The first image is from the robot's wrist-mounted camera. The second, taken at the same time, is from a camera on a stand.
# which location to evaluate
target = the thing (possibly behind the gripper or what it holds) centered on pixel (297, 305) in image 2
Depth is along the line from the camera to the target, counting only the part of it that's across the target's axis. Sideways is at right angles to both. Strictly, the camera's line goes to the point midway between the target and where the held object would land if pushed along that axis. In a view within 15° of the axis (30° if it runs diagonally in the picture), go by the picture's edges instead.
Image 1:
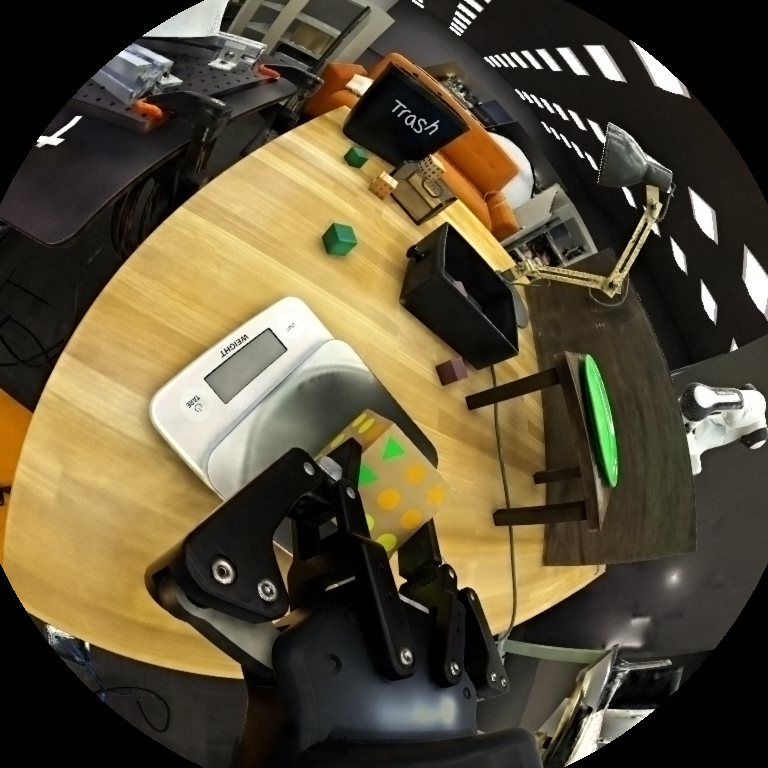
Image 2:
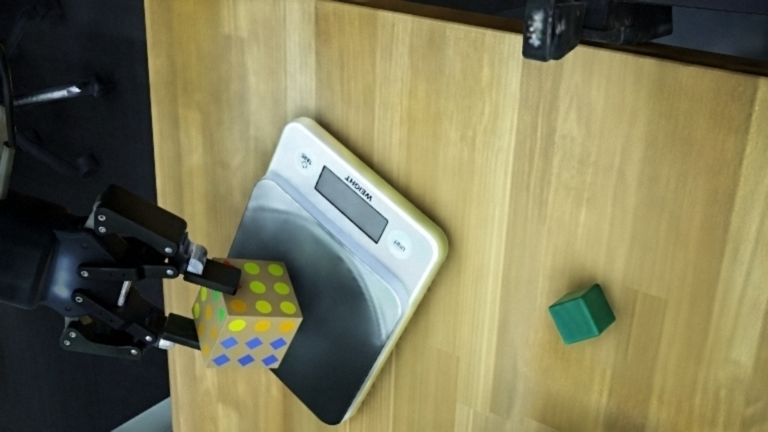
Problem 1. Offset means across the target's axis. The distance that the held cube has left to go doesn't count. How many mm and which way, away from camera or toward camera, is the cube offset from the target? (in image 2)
1 mm away from the camera.
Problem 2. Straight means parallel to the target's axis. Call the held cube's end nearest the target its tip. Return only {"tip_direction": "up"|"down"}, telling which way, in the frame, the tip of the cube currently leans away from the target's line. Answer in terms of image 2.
{"tip_direction": "down"}
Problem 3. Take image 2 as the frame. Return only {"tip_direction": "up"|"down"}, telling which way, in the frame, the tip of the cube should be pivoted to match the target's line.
{"tip_direction": "up"}
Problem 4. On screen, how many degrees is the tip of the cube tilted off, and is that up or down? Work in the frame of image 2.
28.0°, down
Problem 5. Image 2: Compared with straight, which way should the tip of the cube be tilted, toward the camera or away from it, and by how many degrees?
Away from the camera, 12.7°
